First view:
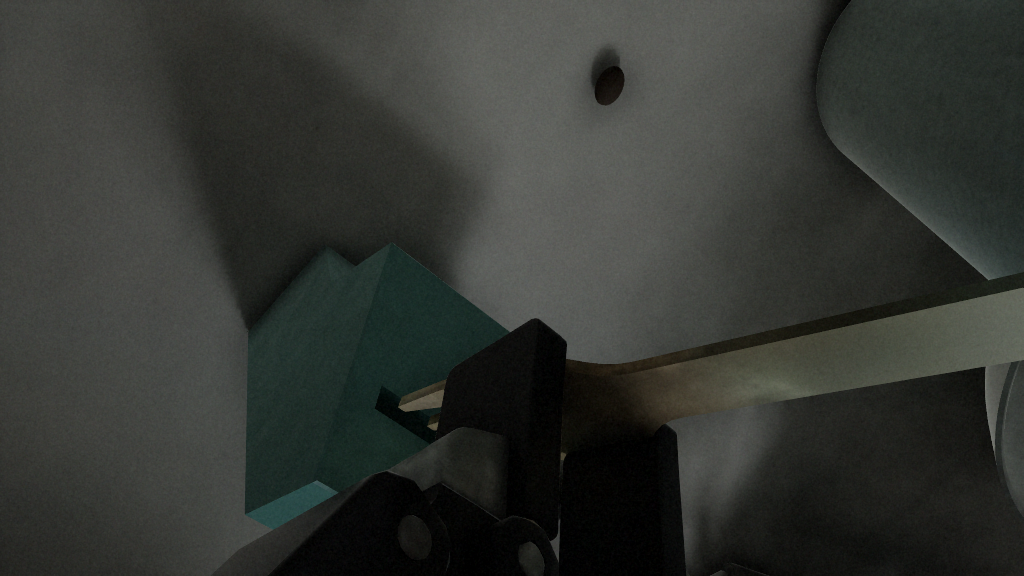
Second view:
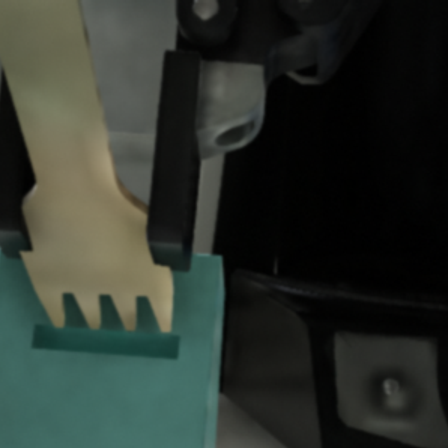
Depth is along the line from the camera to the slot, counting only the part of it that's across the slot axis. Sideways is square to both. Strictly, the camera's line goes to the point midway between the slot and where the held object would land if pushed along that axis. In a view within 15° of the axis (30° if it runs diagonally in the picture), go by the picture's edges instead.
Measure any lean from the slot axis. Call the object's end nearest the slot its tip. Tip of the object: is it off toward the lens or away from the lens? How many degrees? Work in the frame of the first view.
Away from the lens, 6.5°
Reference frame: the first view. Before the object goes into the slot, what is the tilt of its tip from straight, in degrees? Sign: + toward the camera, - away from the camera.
-6.5°
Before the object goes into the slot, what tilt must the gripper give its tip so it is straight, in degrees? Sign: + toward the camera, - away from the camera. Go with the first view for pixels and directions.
+6.5°
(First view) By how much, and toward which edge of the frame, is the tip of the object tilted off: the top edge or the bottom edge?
8.7° toward the top edge
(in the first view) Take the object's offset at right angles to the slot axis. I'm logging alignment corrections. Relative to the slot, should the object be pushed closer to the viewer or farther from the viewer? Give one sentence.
It should be pushed farther from the viewer.
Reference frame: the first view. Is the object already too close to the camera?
Yes
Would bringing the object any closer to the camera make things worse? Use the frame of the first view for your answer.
Yes
